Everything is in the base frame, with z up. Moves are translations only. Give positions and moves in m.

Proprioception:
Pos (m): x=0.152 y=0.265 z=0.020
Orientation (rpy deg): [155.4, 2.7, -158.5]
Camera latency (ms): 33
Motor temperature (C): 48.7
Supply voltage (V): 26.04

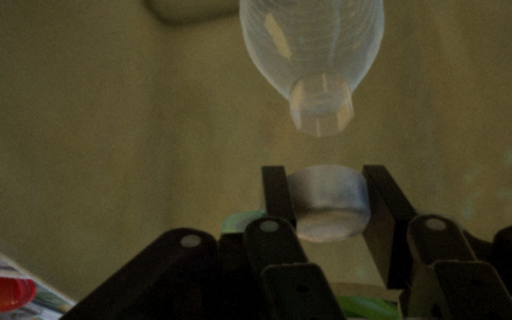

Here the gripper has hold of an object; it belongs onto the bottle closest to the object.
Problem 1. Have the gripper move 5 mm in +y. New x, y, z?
x=0.152 y=0.270 z=0.020
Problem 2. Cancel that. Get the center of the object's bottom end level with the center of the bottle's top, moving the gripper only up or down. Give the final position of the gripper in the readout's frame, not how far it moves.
x=0.152 y=0.265 z=-0.015
